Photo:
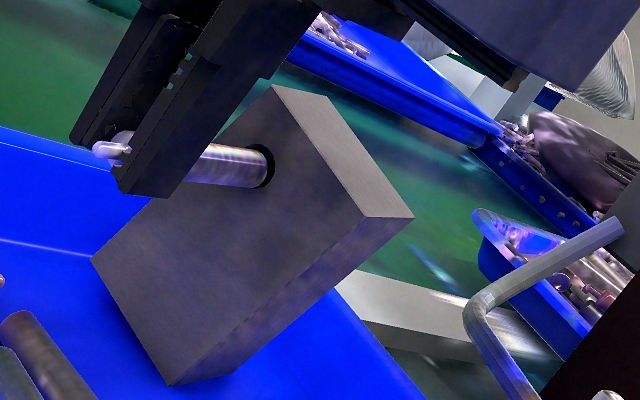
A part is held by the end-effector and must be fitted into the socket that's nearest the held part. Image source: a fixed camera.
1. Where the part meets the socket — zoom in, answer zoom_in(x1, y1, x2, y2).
zoom_in(160, 80, 300, 220)
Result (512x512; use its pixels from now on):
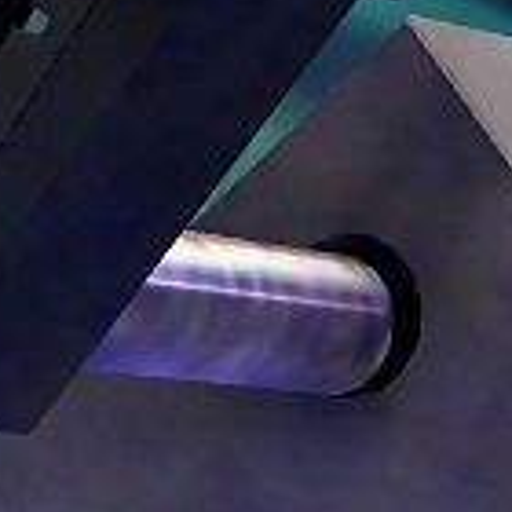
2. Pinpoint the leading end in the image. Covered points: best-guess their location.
(338, 325)
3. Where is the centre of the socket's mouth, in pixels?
(348, 316)
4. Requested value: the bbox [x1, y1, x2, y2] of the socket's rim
[276, 232, 421, 399]
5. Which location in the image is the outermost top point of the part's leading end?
(345, 254)
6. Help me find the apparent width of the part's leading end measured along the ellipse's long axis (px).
141
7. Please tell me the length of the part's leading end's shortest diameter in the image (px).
116
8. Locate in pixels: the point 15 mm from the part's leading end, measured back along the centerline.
(225, 310)
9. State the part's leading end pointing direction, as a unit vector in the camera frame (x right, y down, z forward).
[0.50, 0.05, 0.86]
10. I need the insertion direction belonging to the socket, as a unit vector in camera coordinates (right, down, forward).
[0.45, 0.02, 0.89]
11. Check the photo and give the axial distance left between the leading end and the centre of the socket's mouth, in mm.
1.5
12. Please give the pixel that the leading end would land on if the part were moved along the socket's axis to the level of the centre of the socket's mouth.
(348, 326)
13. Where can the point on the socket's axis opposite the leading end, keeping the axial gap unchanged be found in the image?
(338, 315)
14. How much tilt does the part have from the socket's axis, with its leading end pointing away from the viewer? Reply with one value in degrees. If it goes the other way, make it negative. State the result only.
-3.5
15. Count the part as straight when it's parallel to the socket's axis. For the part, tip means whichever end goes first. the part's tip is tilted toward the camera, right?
yes
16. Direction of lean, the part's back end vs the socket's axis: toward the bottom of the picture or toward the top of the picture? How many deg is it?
1.1 degrees up
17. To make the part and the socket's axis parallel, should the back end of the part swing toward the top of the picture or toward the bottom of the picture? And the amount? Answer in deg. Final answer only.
1.1 degrees down
